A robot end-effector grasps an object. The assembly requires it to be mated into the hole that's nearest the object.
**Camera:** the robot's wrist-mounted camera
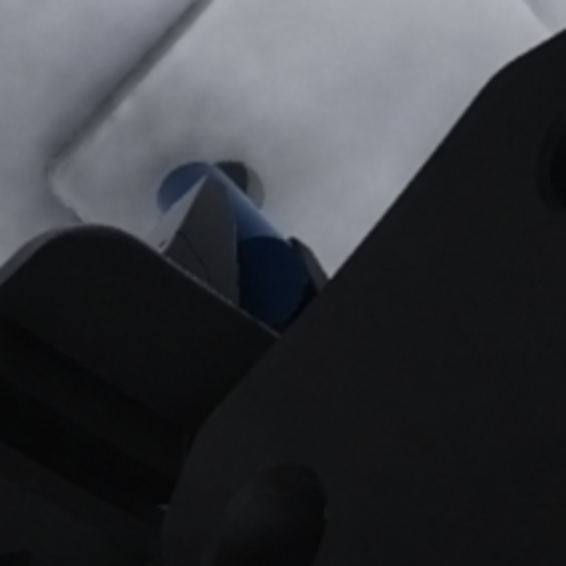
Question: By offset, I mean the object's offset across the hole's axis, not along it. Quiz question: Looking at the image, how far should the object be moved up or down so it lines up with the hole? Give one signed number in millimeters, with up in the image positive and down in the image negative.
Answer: -3 mm

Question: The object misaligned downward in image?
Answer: No

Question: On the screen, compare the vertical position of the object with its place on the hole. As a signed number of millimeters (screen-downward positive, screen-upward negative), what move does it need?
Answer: +3 mm

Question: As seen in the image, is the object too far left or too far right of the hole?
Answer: Too far left

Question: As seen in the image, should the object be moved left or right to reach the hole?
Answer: Right

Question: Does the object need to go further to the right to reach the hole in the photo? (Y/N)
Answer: Y
